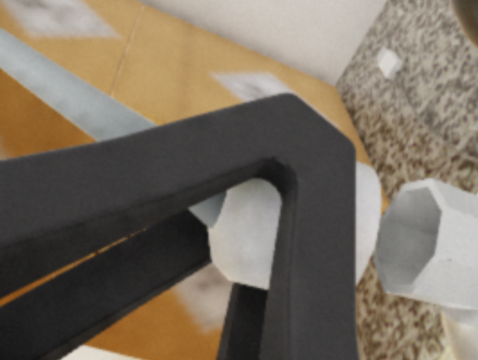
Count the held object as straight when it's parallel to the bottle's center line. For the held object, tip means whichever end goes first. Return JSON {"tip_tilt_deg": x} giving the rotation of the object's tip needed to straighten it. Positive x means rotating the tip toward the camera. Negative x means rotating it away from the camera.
{"tip_tilt_deg": -4}

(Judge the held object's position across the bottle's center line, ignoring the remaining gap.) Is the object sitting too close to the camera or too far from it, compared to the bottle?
Too far

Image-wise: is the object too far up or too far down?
Too far down

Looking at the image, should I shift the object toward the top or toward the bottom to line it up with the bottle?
Shift it toward the top of the image.

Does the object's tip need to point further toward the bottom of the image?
Yes

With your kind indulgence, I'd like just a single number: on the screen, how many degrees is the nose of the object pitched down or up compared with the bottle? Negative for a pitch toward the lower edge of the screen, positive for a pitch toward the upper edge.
+2°

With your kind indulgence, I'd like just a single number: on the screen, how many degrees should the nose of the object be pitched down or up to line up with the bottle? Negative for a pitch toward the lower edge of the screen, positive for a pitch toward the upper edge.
-2°
